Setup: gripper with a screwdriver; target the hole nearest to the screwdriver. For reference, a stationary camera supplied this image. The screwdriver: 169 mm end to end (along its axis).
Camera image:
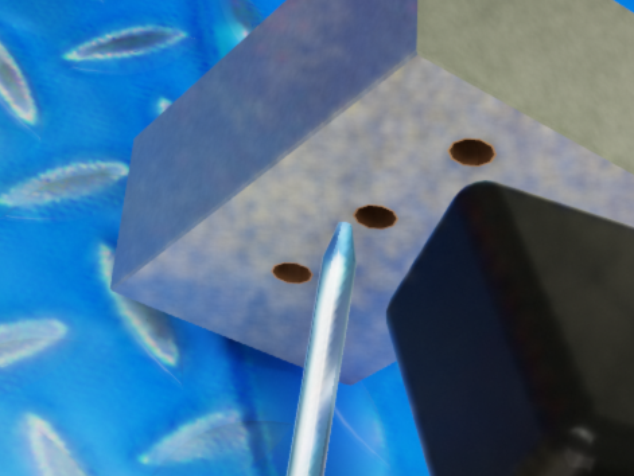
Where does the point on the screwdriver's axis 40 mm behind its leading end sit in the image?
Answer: [308, 462]
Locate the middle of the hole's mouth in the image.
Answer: [375, 217]
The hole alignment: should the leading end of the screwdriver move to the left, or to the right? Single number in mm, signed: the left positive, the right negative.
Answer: -5.1
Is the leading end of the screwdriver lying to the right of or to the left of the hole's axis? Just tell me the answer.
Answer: left
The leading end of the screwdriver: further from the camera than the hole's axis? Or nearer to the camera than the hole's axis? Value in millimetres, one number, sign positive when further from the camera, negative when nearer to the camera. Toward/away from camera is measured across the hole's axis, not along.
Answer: -4.8
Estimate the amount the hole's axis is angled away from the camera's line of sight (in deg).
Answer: 56°
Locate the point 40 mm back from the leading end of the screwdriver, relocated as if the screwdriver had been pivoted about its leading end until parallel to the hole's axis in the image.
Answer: [332, 444]
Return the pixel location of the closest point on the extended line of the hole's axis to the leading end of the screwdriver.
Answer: [374, 241]
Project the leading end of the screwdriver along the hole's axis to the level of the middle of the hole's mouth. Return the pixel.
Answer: [346, 199]
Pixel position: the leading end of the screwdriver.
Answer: [345, 223]
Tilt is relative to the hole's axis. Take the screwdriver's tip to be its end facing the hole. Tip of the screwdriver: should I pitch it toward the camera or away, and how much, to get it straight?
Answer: Away, 16°
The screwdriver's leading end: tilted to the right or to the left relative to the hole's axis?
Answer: right
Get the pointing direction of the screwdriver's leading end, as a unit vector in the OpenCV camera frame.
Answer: [0.16, -0.94, 0.29]
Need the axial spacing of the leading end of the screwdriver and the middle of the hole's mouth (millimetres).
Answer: 4.9 mm
